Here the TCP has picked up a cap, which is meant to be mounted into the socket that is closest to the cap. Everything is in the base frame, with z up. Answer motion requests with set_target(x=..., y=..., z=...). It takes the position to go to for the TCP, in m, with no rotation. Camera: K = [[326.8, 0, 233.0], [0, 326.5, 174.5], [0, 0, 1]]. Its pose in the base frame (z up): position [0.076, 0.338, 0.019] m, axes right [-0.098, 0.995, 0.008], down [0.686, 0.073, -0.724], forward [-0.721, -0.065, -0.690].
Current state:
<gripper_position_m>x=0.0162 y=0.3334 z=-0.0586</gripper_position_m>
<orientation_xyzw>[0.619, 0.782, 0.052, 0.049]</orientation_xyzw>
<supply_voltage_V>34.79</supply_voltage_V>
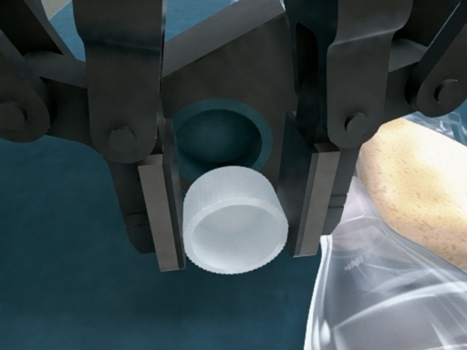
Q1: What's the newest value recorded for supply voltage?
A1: 34.79 V

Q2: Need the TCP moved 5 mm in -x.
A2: set_target(x=0.0112, y=0.3334, z=-0.0586)

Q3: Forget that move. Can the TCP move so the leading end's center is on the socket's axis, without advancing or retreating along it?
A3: set_target(x=0.0167, y=0.3303, z=-0.0541)
